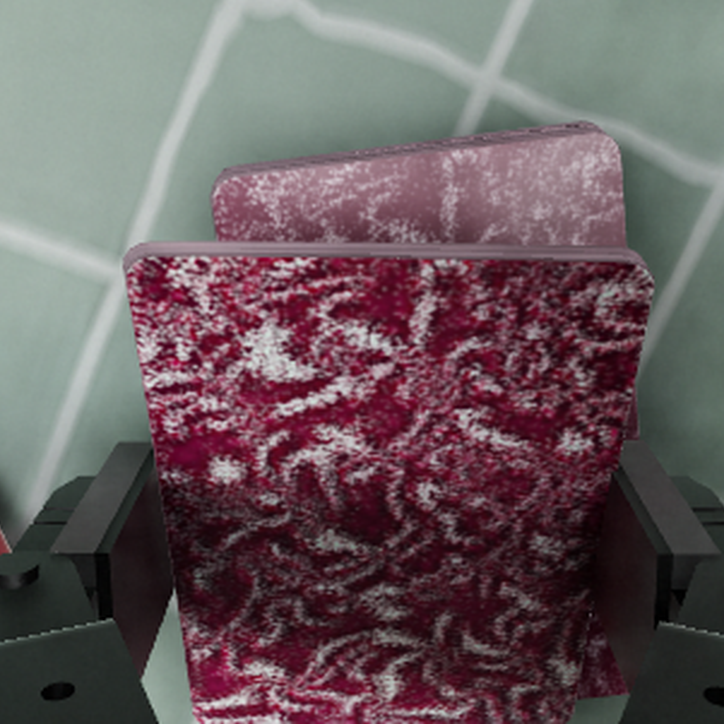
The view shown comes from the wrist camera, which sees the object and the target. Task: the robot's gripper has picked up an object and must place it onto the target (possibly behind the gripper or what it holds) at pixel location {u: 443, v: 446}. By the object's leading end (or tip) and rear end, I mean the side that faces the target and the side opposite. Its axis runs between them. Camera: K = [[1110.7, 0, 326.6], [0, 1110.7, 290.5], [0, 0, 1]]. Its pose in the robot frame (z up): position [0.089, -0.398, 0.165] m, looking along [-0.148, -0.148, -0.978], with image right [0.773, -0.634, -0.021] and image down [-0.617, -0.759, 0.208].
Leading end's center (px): [380, 512]
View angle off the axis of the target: 20.5 degrees
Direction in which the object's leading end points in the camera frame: [0.04, -0.59, 0.81]
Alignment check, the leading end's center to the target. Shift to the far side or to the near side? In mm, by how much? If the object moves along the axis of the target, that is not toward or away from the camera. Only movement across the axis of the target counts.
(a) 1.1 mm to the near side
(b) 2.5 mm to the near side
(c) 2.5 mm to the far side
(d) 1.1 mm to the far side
a
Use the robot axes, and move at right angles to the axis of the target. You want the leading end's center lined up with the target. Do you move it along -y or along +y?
-y
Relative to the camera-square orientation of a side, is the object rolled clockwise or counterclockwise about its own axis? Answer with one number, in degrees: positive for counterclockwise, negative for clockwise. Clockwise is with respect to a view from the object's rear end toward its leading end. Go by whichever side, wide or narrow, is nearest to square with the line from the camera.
-0.3
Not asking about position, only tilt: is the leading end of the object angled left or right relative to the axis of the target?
Right
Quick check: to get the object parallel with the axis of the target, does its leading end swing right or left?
Left
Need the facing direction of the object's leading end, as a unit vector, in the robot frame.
[0.27, 0.30, -0.91]
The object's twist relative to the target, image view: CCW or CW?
CW
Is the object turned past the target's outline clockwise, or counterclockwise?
clockwise
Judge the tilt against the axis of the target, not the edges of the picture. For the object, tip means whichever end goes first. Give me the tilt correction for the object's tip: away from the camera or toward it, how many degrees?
Away from the camera, 23.7°
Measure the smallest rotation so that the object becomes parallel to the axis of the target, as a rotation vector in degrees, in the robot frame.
[-18, 16, 0]
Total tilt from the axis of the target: 24.1 degrees
